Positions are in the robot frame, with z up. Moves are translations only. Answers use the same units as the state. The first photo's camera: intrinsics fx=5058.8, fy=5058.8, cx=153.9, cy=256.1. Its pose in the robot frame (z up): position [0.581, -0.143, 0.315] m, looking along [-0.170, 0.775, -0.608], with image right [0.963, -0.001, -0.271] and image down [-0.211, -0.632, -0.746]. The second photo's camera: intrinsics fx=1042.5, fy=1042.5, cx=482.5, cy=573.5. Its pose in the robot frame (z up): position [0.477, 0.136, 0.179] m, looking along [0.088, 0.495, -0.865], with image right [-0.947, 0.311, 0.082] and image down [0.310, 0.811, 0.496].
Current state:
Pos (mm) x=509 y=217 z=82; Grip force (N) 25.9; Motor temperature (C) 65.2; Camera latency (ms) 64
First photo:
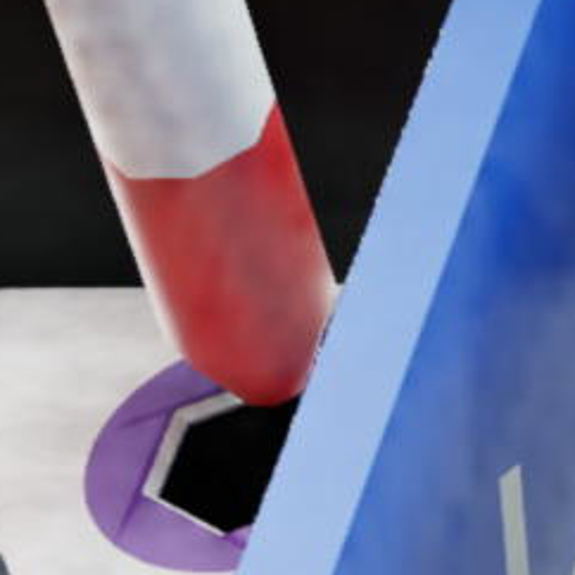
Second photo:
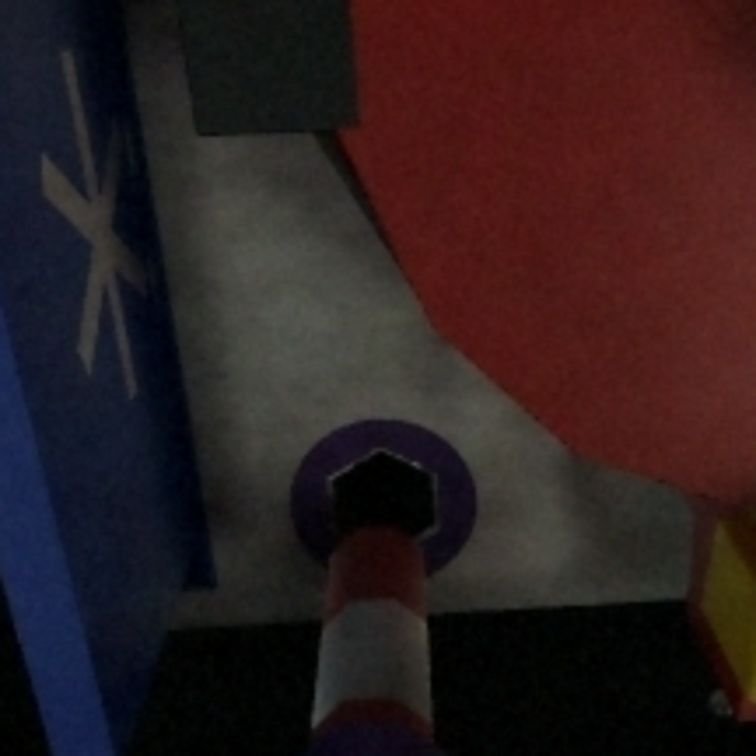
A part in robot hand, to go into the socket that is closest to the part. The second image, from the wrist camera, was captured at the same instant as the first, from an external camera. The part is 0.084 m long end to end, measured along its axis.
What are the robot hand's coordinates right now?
x=509 y=217 z=82
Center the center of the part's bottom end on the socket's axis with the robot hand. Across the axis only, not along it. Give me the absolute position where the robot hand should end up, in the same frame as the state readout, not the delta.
x=506 y=212 z=82
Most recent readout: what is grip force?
25.9 N
